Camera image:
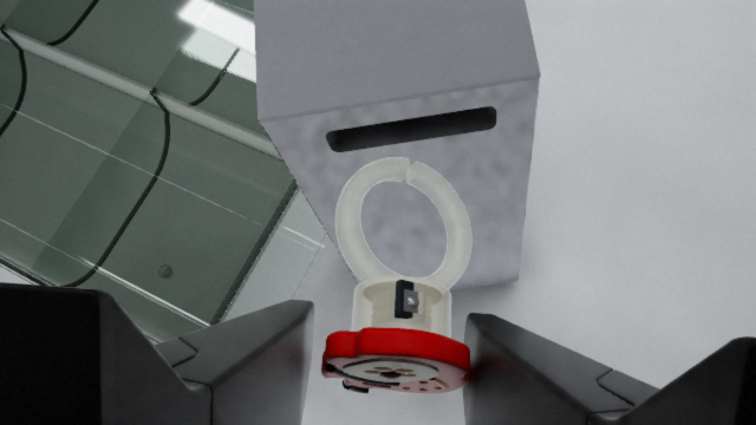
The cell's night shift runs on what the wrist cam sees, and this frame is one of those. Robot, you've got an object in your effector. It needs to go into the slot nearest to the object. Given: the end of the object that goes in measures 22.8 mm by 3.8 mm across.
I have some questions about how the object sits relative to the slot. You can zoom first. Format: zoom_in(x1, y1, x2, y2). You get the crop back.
zoom_in(150, 35, 540, 425)
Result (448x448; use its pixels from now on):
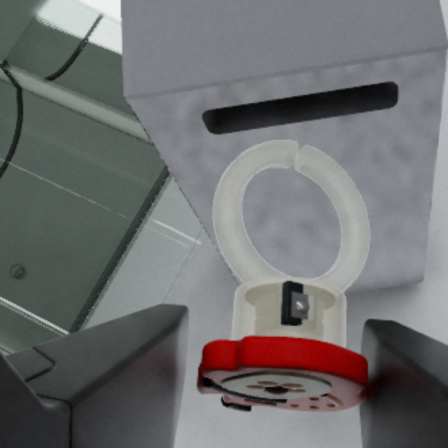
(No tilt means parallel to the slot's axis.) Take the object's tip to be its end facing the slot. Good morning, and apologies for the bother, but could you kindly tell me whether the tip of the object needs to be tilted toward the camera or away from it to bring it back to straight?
Toward
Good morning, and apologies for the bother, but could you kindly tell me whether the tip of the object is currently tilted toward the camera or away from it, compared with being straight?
Away
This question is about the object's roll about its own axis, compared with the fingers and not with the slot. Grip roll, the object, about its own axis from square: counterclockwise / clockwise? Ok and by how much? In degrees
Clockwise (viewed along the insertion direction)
clockwise, 25.2 deg
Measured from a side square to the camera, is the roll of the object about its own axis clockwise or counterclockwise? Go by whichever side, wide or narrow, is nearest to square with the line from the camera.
clockwise
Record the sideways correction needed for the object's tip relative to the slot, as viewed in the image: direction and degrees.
Left, 8.5°
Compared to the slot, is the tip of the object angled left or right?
Right.
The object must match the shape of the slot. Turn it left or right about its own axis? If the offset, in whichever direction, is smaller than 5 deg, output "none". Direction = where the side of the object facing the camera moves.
left
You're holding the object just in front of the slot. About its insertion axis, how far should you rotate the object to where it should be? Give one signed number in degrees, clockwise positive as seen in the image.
-35.3°
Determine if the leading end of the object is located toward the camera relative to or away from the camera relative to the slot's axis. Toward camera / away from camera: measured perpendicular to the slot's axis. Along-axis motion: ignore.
away
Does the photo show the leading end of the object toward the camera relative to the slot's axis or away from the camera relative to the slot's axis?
away
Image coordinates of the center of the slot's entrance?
(300, 109)
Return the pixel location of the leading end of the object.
(297, 146)
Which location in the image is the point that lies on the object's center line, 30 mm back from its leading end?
(287, 359)
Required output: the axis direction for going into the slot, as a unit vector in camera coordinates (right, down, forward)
[-0.09, -0.92, 0.39]
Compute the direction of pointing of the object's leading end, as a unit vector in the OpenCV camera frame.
[0.06, -0.91, 0.40]
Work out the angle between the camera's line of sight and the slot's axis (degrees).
61.2 deg
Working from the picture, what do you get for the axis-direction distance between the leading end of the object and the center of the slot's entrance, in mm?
3 mm
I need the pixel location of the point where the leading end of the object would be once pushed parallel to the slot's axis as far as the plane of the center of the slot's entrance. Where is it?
(295, 129)
